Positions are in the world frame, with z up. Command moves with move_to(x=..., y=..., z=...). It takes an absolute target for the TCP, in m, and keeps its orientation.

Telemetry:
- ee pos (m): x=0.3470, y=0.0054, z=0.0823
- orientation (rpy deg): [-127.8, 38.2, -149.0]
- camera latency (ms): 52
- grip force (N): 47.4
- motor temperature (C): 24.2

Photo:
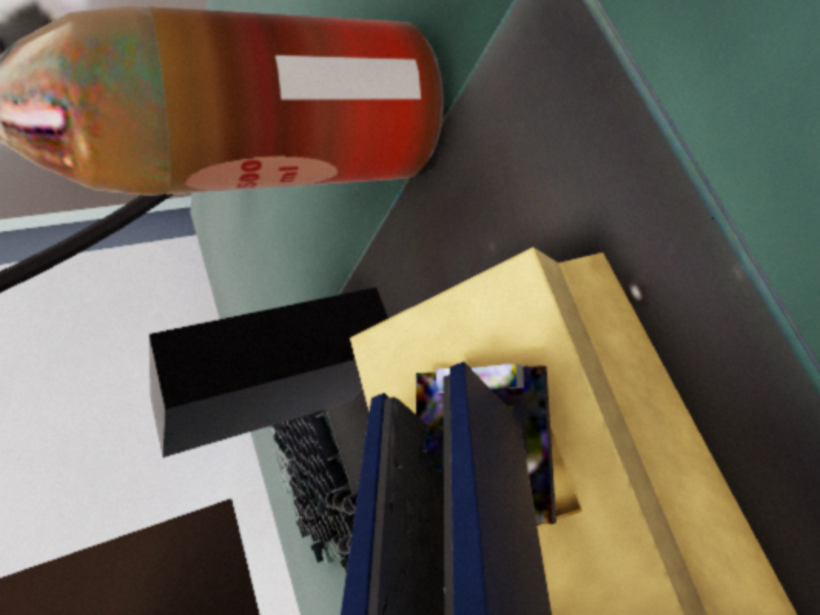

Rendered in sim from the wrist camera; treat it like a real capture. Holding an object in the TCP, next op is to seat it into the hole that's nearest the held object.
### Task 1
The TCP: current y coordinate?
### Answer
0.0054 m
